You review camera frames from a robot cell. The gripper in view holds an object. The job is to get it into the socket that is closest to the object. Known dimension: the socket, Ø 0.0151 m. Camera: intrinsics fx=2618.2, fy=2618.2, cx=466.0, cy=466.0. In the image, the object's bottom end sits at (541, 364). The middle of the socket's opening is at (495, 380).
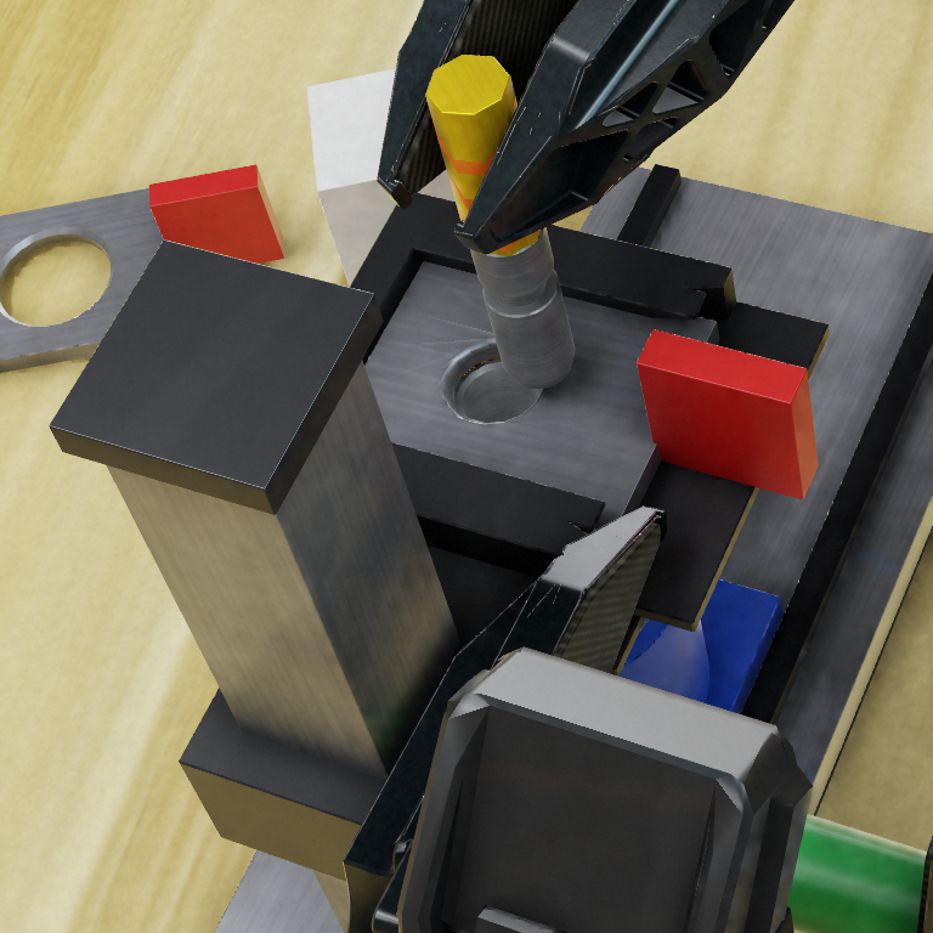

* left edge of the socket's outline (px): (446, 393)
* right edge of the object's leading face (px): (574, 355)
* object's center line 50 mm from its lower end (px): (487, 158)
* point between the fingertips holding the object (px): (428, 220)
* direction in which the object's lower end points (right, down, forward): [0.18, 0.57, 0.80]
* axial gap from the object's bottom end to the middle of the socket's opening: 2 mm
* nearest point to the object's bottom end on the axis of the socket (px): (493, 374)
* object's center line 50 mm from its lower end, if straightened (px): (489, 161)
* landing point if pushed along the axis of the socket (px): (542, 371)
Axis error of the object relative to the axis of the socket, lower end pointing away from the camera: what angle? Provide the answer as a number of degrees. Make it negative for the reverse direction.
-0.7
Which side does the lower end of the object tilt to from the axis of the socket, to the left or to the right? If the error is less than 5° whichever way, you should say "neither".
neither
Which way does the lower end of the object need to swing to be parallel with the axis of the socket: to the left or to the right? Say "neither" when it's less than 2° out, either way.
neither
